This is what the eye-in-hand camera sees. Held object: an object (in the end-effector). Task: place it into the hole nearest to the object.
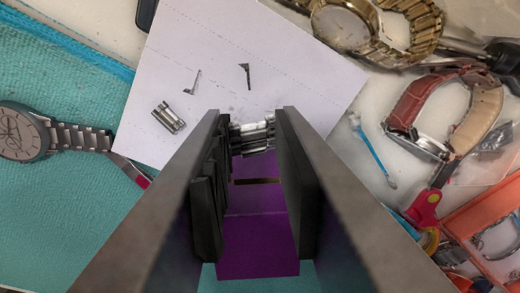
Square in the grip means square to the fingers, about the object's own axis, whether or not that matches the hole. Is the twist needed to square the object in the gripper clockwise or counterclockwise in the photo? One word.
clockwise
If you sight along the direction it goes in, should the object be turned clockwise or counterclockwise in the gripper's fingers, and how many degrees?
Clockwise, 15 degrees
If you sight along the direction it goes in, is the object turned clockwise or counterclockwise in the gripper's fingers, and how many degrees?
Counterclockwise, 15 degrees
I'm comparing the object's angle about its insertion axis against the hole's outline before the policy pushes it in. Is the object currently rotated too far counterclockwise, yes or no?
Yes.
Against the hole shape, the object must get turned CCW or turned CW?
CW
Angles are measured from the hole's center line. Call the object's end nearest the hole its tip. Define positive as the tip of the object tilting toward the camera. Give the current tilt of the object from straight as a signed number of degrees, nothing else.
-14
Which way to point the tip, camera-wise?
Toward the camera.
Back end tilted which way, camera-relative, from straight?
Toward the camera.
